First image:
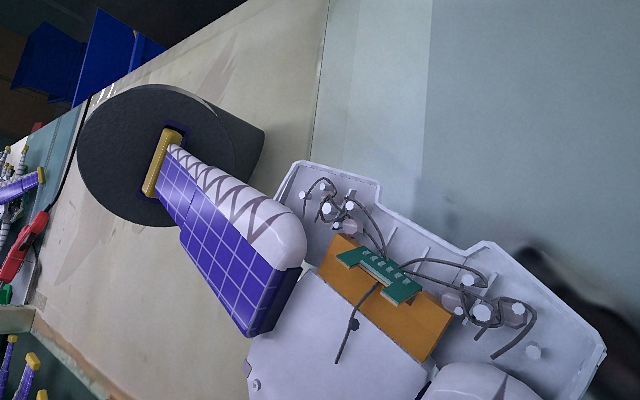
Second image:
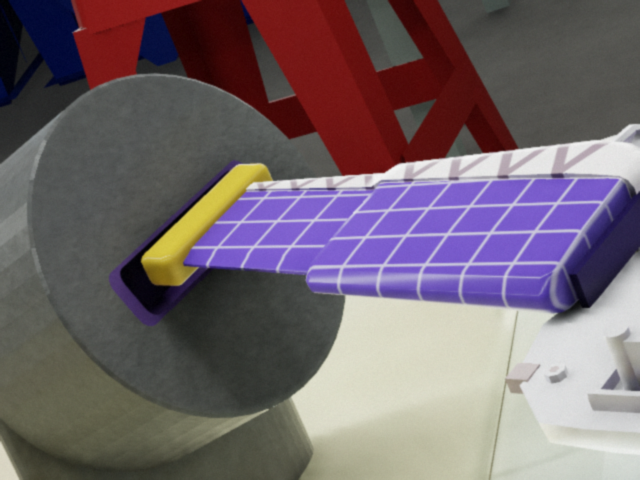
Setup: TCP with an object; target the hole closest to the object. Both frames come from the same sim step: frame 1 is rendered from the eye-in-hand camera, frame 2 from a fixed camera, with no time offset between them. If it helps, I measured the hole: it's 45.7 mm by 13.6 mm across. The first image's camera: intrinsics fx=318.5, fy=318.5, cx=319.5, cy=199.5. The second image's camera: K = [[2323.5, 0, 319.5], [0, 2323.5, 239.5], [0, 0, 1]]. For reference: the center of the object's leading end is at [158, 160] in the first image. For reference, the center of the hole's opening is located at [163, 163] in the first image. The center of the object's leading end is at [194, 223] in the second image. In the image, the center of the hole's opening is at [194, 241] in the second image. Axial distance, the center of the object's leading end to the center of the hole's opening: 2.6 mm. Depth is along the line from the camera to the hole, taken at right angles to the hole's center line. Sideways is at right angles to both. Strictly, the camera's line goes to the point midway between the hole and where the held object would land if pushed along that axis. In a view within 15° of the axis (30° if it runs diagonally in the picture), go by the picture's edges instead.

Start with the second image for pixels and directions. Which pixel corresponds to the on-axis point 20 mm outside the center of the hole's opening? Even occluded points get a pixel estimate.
[238, 210]
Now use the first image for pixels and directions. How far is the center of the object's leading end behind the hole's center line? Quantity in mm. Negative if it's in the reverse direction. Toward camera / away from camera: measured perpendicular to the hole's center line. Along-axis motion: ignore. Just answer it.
-1.8
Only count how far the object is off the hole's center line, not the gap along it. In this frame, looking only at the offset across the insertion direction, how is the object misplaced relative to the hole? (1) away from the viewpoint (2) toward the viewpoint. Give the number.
2
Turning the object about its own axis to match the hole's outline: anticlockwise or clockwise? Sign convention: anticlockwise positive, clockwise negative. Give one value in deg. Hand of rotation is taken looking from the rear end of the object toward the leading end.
-0.9
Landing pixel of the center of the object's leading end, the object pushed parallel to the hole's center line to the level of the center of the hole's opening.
[158, 159]
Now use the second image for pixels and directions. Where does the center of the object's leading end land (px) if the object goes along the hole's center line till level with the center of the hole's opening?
[188, 227]
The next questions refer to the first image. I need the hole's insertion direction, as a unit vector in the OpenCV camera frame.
[-0.38, -0.36, 0.85]
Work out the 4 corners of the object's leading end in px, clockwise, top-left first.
[163, 126], [176, 130], [153, 192], [139, 190]
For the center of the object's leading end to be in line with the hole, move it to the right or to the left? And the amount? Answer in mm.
3.0 mm right
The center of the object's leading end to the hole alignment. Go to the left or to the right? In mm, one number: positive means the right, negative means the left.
3.0
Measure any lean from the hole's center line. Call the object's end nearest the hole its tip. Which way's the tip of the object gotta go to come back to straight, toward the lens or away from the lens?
Away
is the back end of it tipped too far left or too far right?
right
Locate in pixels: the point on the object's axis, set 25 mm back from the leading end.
[176, 178]
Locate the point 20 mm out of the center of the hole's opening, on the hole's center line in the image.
[162, 173]
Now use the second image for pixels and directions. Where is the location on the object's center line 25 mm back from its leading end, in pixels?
[274, 223]
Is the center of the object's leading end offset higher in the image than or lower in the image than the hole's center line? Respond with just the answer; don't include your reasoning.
higher
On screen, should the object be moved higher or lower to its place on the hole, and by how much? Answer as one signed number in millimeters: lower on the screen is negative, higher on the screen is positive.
-3.4 mm
